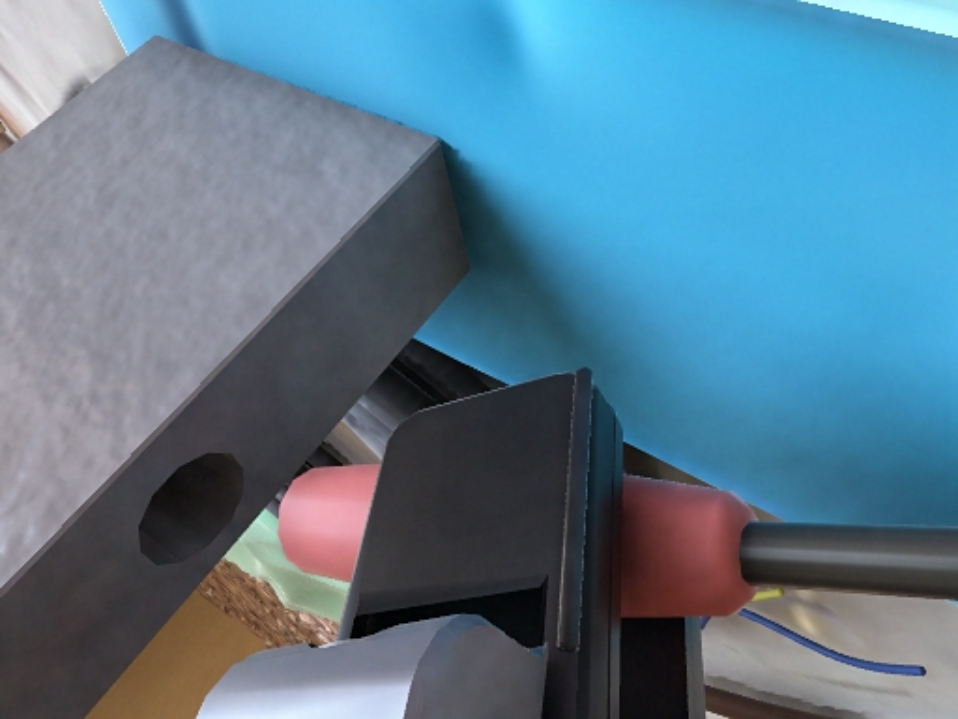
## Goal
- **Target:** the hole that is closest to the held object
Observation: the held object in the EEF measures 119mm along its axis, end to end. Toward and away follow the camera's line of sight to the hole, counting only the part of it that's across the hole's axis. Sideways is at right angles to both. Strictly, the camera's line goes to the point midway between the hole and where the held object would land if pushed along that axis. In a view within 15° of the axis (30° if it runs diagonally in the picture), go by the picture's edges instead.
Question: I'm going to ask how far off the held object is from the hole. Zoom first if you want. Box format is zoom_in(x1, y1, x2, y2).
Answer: zoom_in(100, 310, 430, 640)
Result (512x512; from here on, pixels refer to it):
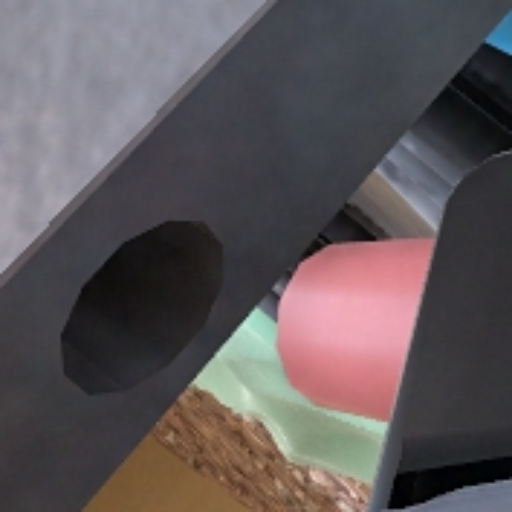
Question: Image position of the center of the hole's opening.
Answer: [147, 307]
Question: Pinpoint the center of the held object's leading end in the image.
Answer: [321, 324]
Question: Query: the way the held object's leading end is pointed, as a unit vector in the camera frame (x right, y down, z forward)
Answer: [-0.81, 0.07, 0.58]
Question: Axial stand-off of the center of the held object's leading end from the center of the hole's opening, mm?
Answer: 13.2 mm
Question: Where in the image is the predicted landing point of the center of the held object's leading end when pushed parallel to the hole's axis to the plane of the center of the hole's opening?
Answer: [203, 242]
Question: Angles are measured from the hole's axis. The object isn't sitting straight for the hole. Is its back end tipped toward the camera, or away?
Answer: Toward
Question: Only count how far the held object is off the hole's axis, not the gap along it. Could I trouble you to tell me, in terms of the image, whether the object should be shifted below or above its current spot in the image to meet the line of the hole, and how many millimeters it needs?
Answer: Below, 6.4 mm
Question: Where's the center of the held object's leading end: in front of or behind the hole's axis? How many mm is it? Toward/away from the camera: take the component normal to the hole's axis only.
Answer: Behind, 0.5 mm
